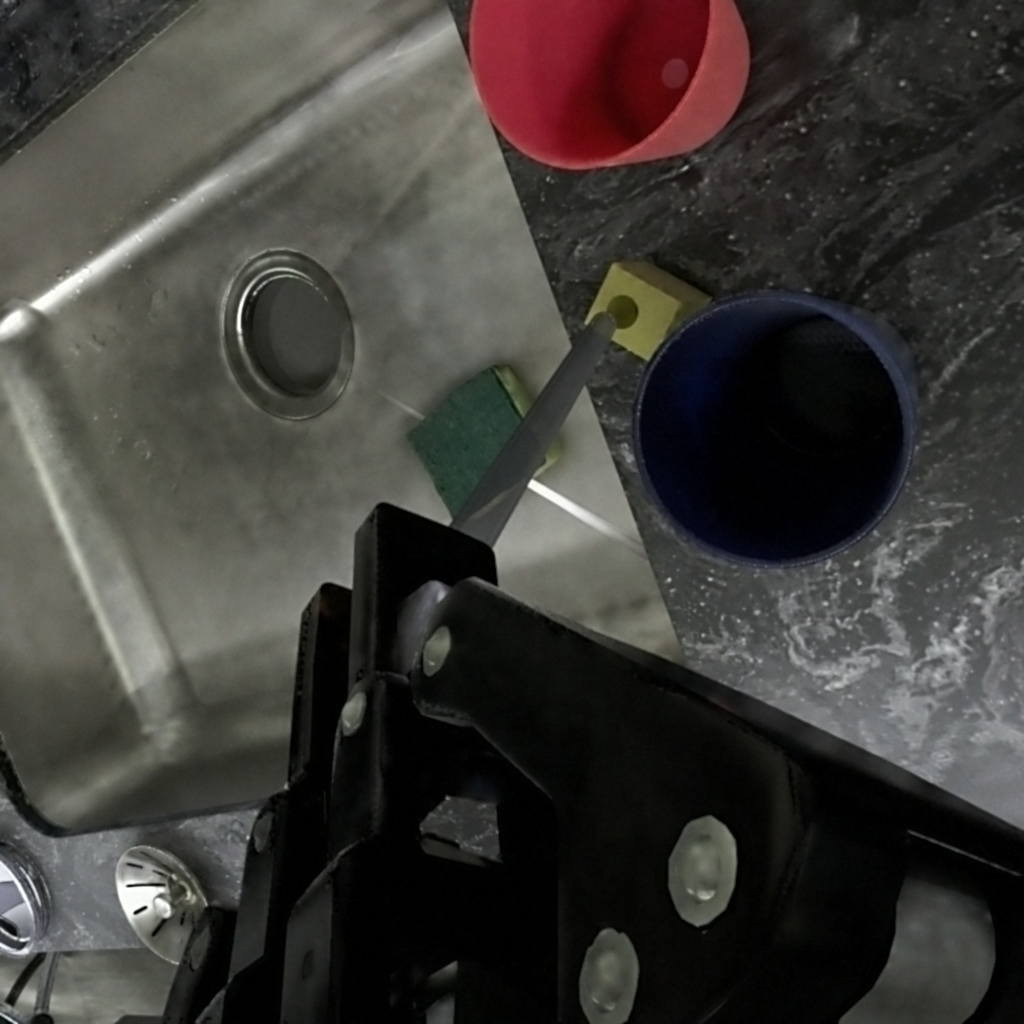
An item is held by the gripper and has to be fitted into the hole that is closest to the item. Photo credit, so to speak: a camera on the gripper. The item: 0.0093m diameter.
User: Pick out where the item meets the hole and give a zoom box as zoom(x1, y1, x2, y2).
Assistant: zoom(560, 250, 700, 390)
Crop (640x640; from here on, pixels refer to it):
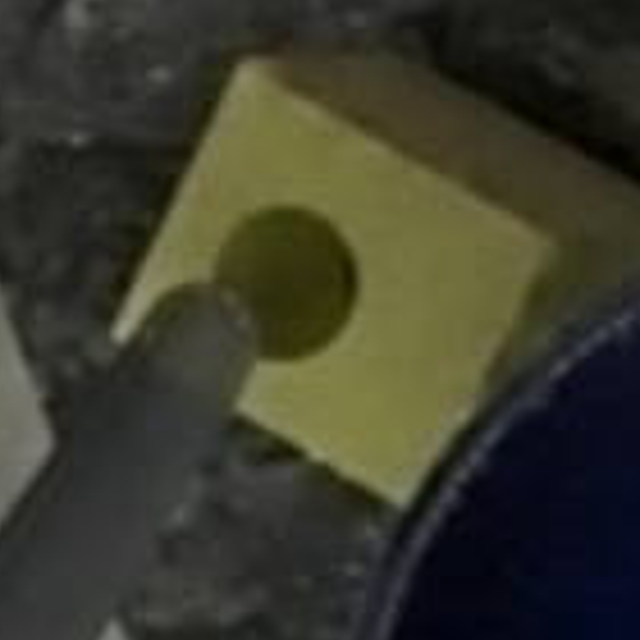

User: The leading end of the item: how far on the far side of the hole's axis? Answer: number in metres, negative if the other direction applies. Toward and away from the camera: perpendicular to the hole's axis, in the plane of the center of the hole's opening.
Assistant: +0.003

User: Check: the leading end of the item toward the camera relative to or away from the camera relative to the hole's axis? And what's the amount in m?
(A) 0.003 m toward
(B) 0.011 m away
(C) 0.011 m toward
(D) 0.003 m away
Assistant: D

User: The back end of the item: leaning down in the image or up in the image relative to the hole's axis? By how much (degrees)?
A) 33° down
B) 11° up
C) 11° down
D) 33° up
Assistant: C

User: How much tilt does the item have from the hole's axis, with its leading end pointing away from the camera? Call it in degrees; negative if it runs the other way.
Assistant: +12

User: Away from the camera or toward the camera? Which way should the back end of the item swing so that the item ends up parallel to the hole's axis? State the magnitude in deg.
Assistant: away, 12°

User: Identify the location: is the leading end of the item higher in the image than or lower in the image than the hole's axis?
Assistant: lower
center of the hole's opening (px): (284,284)
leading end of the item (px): (199,341)
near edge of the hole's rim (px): (356,271)
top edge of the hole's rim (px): (273,205)
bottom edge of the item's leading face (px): (210,399)
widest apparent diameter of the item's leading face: 120 px
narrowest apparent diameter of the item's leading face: 118 px
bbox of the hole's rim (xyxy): [212, 205, 357, 362]
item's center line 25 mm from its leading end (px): (150,419)
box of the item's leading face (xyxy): [140, 281, 259, 400]
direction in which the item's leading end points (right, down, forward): [0.23, -0.40, 0.89]
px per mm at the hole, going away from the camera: 12.0
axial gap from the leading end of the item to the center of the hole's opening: 0.010 m
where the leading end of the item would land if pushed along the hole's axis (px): (249,332)
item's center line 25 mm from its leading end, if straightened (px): (69,364)
